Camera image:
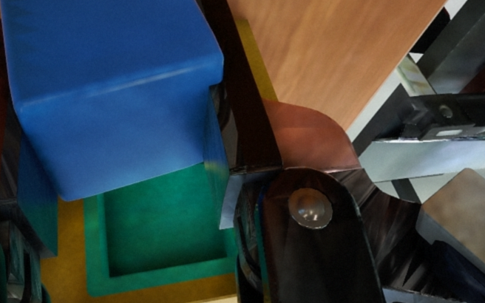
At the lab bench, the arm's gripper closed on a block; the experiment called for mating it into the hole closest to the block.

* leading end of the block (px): x=120, y=121
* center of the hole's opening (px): x=161, y=200
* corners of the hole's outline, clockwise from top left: x=94, y=153, x=209, y=137, x=238, y=255, x=102, y=279
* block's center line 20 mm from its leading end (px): x=108, y=56
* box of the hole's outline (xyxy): [94, 137, 238, 279]
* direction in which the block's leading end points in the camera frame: [0.00, 0.59, 0.81]
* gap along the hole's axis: 34.6 mm
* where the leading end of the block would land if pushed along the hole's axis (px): x=133, y=189
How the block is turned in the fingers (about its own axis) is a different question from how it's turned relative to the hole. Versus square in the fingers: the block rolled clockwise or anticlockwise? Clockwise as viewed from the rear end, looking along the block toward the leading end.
anticlockwise
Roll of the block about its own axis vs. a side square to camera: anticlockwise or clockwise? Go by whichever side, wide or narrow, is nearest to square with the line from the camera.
anticlockwise
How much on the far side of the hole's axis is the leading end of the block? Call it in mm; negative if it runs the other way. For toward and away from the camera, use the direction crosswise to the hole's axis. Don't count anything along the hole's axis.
4.7
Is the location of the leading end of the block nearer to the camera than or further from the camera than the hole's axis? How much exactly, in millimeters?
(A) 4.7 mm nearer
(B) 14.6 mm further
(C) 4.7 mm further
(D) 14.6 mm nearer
C
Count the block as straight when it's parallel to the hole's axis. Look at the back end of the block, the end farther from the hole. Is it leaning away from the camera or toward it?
Away
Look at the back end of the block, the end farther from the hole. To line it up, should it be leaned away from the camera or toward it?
Toward it
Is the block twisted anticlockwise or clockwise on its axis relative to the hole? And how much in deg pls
9 deg anticlockwise
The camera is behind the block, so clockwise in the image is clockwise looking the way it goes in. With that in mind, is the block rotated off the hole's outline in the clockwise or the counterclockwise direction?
It's rotated off in the counterclockwise direction.
